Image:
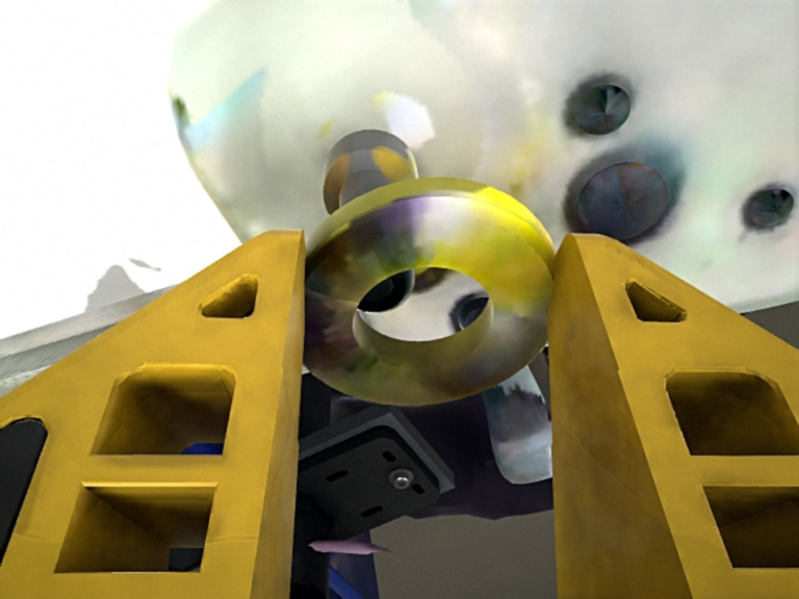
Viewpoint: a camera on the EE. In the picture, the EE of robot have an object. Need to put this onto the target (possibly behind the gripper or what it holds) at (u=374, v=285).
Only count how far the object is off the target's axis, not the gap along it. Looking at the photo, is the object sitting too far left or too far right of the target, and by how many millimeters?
Too far right, 5.8 mm

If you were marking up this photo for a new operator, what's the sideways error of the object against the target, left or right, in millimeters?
Right, 5.8 mm

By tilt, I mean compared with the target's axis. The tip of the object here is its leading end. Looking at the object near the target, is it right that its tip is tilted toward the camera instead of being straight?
Yes

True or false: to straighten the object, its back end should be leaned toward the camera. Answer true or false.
true

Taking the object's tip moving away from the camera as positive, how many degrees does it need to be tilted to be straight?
5°

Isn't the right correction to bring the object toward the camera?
No
